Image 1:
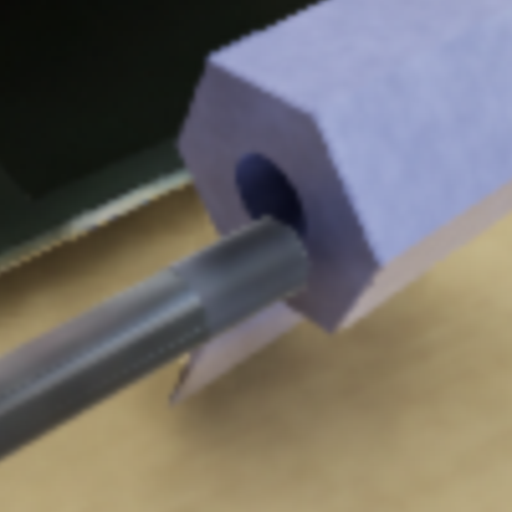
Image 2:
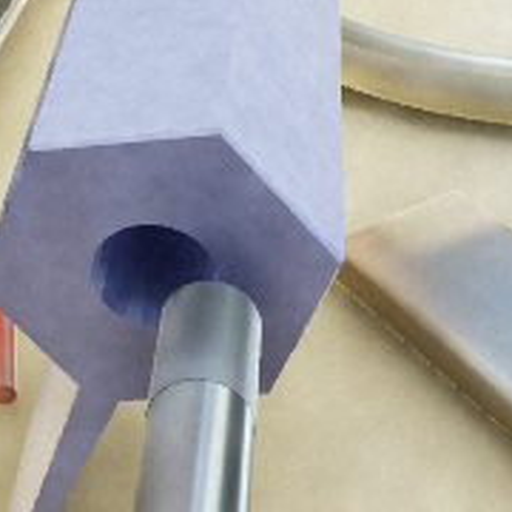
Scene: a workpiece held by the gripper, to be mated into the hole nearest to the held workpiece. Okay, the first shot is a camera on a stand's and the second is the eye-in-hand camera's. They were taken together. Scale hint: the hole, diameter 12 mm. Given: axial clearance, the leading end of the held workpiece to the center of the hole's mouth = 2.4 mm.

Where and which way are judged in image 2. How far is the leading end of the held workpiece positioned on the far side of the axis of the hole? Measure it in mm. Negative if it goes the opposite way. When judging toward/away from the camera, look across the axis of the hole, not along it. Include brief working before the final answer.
Image 2: leading end at (211, 316), hole at (154, 276)
Image 1: leading end at (286, 251), hole at (269, 200)
Let g be the gap along the axis, d the offset away from image 2's camera, and s the offset to the right in image 2
s ≈ 5.7 mm
In image 2 it looks 2.6 mm out along the axis: 0.63 g + 0.78 d - 0.03 s = 2.6
In image 1 it looks 1.3 mm out along the axis: 0.87 g + 0.42 d - 0.26 s = 1.3
Solving: g = 2.4 mm, d = 1.6 mm
Answer: 1.6
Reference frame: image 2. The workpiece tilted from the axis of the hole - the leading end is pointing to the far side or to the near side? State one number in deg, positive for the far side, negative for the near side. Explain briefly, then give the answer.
If it were straight, the workpiece would be seen about 40° from end-on
It's seen about 35° from end-on
Its rear end leans 40 - 35 = 5° to the near side, so its leading end points to the far side
Answer: 5
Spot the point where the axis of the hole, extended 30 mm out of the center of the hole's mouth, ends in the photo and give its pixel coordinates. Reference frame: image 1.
(53, 331)
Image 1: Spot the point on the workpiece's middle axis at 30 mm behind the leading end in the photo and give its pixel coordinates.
(67, 371)
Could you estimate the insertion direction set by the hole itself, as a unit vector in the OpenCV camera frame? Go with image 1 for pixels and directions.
[0.67, -0.45, 0.59]
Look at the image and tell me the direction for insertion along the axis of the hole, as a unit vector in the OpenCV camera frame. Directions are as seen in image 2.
[0.15, -0.46, 0.87]
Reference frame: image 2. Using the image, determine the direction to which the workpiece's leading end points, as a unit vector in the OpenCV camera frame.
[0.14, -0.38, 0.92]
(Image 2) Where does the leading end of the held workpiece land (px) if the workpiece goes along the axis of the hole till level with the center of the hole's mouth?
(213, 299)
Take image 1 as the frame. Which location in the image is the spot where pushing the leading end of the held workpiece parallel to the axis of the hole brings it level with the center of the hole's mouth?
(302, 241)
